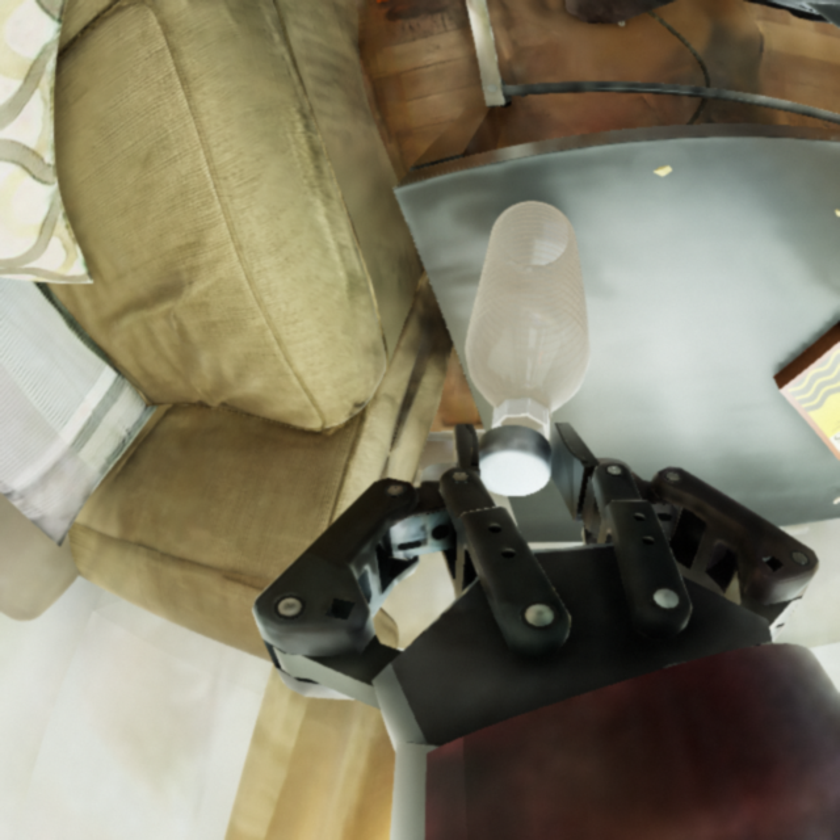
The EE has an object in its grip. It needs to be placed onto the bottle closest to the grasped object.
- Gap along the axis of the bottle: 9 mm
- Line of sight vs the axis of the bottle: 49°
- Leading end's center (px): [513, 450]
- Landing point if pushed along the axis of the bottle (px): [515, 433]
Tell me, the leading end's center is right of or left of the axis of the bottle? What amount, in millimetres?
Left, 2 mm
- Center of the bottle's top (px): [520, 433]
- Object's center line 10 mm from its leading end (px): [512, 469]
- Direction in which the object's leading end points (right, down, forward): [0.21, -0.71, 0.68]
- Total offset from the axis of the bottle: 2 mm
